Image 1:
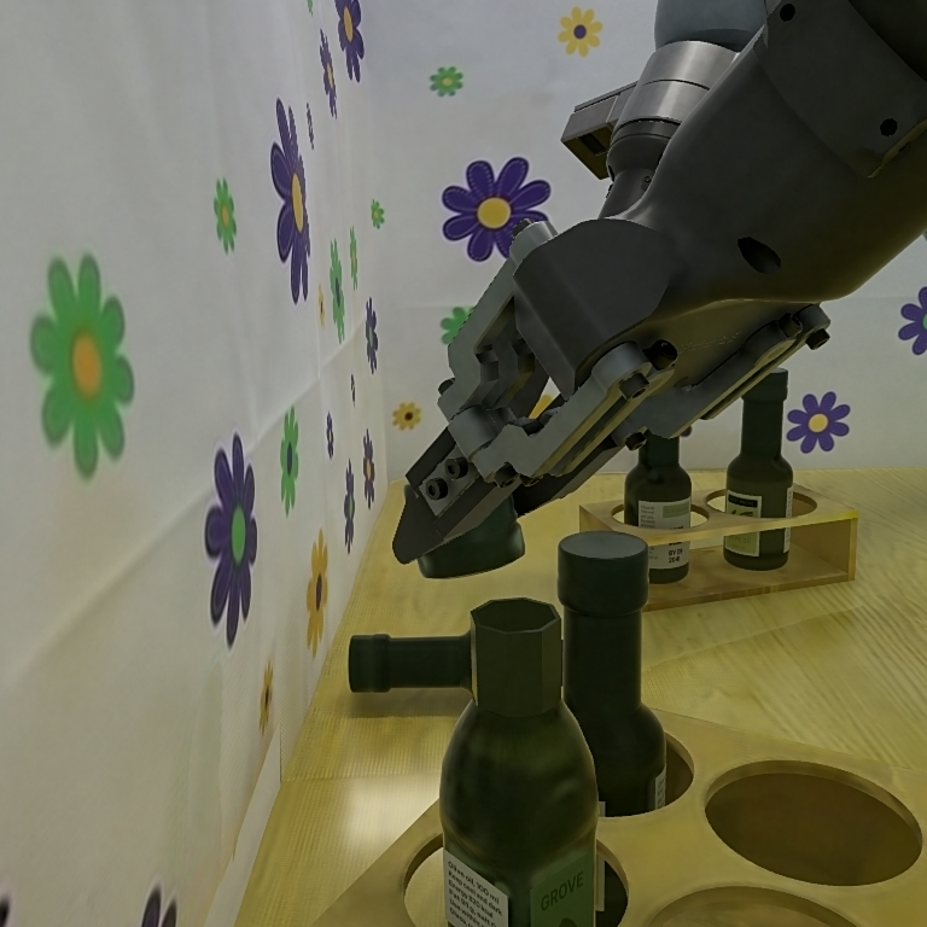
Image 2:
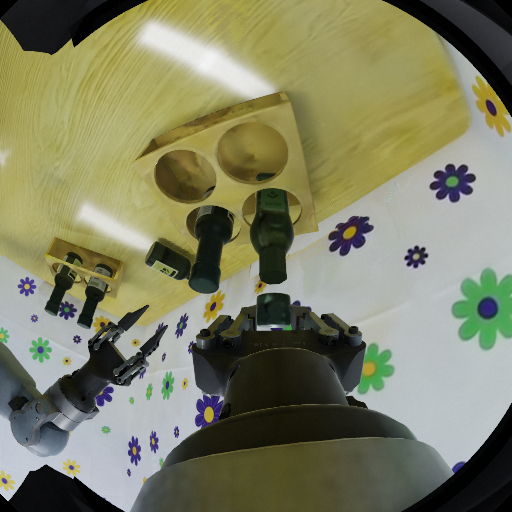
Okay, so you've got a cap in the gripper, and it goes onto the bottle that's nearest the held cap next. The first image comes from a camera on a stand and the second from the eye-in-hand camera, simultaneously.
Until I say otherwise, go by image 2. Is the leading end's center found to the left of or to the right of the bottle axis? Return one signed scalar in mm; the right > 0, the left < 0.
-0.3
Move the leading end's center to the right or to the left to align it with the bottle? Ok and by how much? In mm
right, 0.3 mm
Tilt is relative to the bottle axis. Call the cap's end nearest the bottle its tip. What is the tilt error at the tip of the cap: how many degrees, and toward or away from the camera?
15° toward the camera
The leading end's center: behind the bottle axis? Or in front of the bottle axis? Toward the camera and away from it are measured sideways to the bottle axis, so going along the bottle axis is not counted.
behind
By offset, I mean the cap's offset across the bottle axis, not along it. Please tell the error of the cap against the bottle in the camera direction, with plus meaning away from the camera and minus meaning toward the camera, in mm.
+15.4 mm
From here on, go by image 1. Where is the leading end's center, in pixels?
[474, 567]
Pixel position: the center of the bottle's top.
[514, 614]
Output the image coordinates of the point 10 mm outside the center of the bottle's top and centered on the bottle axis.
[514, 582]
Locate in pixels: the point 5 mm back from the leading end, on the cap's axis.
[470, 550]
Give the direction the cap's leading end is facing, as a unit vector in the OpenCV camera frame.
[0.22, 0.97, 0.06]
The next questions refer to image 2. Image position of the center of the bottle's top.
[273, 277]
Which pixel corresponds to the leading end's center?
[273, 295]
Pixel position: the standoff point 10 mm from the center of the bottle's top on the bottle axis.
[273, 286]
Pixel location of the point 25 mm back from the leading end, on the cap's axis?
[273, 322]
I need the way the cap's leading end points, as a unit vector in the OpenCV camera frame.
[0.01, -0.92, 0.40]
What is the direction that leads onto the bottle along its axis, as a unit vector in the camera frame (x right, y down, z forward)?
[0.02, -0.78, 0.63]
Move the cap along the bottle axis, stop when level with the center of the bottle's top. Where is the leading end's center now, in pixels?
[273, 286]
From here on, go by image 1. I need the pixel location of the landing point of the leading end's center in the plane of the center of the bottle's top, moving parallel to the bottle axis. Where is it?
[475, 601]
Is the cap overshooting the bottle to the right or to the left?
left
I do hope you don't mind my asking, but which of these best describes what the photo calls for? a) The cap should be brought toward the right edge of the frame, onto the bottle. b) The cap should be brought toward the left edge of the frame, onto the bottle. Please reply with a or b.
a
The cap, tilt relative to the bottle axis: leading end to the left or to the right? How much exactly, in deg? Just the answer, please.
right, 11°
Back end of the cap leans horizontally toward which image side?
Left
